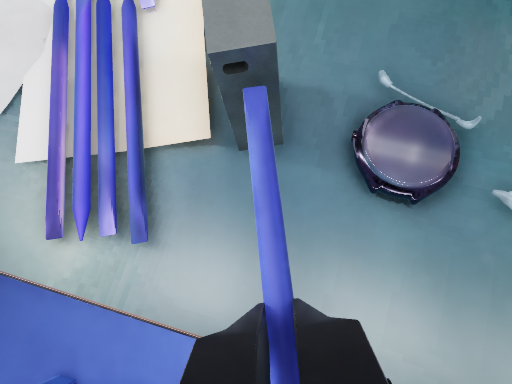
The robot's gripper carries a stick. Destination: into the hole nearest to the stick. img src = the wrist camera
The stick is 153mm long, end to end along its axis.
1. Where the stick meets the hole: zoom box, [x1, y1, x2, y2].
[200, 40, 320, 160]
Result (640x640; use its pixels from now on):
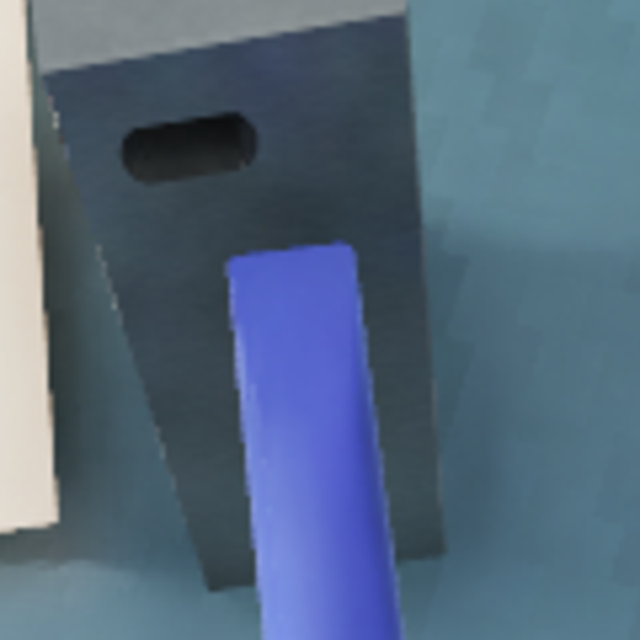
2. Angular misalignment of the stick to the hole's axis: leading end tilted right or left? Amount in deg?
right, 1°
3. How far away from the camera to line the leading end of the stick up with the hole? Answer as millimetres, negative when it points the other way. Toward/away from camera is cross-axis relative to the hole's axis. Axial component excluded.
-2.3
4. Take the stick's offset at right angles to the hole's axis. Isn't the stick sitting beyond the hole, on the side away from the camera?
Yes
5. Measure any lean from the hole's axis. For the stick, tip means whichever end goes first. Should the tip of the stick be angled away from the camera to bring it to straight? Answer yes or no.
no
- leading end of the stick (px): (289, 252)
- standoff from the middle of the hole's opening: 7.3 mm
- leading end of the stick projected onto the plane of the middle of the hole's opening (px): (276, 158)
